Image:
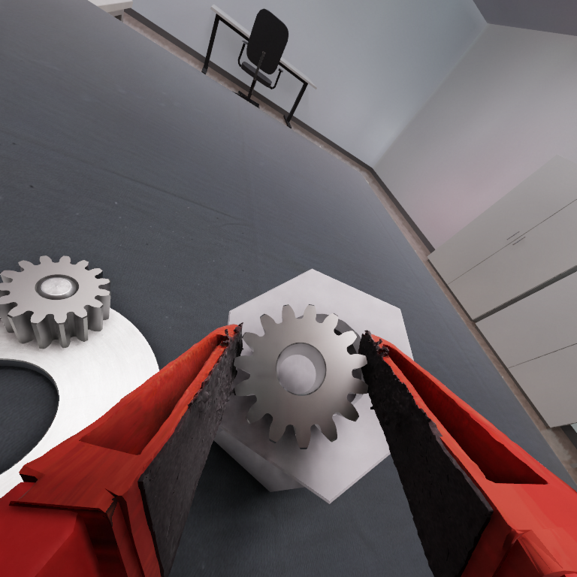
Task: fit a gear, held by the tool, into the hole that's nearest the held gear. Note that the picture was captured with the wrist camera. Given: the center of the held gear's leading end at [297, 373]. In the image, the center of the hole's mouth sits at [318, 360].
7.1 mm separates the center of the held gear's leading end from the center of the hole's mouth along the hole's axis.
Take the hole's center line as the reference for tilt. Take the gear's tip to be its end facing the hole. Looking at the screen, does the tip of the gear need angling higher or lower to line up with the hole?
Lower
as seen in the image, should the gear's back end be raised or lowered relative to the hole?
it should be raised.
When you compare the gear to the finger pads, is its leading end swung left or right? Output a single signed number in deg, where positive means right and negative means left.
0
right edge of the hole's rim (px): [369, 360]
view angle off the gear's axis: 5°
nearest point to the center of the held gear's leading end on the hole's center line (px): [320, 356]
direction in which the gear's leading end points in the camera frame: [-0.01, 0.40, 0.92]
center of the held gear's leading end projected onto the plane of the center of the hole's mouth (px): [296, 376]
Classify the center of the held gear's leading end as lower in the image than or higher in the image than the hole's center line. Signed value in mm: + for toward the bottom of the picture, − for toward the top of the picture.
7.0
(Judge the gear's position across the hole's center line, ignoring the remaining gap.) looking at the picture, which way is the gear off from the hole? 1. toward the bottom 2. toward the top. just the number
1
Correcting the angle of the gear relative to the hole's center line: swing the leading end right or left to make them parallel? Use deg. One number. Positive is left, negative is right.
-1
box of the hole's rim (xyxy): [268, 313, 369, 417]
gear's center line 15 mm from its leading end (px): [299, 370]
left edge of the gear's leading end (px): [244, 373]
